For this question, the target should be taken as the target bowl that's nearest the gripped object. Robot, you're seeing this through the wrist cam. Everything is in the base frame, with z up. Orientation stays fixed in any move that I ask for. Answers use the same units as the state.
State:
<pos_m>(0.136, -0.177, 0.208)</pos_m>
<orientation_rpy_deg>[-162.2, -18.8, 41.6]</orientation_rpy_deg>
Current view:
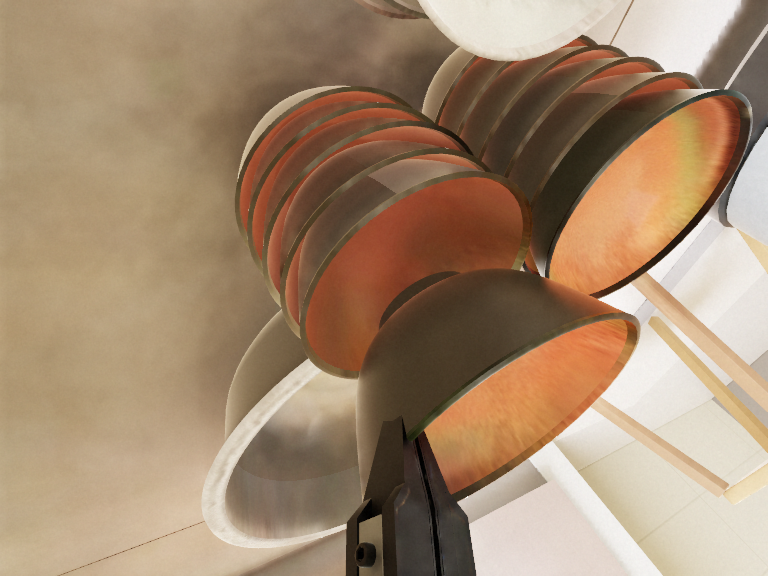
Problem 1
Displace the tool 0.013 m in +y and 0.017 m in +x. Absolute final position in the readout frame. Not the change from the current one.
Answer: (0.153, -0.164, 0.208)
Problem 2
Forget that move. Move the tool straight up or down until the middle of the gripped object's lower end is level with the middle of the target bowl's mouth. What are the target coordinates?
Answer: (0.136, -0.177, 0.203)
